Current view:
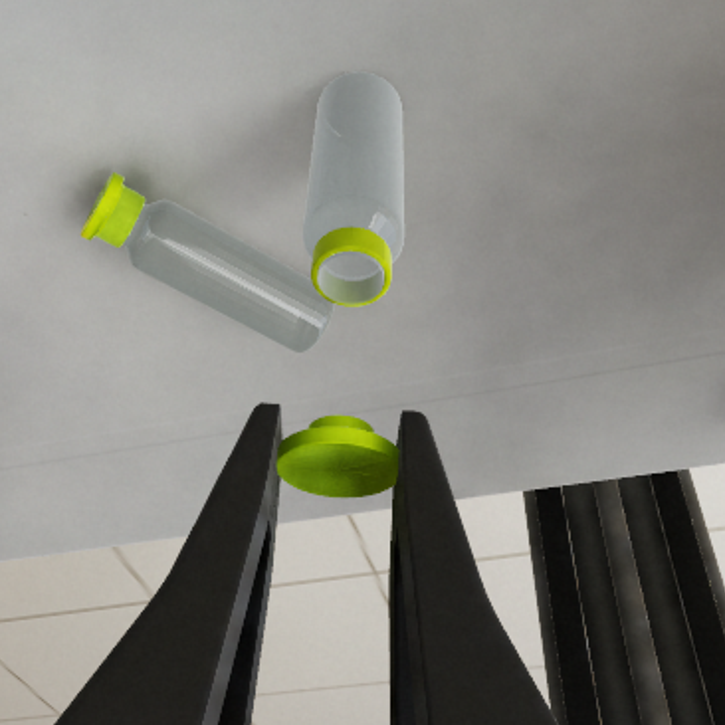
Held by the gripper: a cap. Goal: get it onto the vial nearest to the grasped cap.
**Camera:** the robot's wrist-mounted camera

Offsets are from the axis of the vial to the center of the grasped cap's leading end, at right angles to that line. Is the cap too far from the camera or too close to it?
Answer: Too close to the camera, by 2.8 mm.

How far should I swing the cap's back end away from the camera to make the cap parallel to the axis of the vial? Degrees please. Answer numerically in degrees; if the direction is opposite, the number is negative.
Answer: -11

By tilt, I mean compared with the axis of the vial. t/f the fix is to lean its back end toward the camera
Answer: true

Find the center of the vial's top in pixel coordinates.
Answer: [350, 278]

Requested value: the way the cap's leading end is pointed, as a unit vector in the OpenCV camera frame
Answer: [0.04, -0.80, 0.60]

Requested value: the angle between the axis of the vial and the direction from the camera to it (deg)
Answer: 41°

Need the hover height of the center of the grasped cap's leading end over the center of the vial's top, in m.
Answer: 0.0359 m

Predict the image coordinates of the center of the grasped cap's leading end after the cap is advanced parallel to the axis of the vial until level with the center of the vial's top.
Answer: [351, 266]

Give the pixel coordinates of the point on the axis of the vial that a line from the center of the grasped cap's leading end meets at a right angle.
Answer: [340, 442]
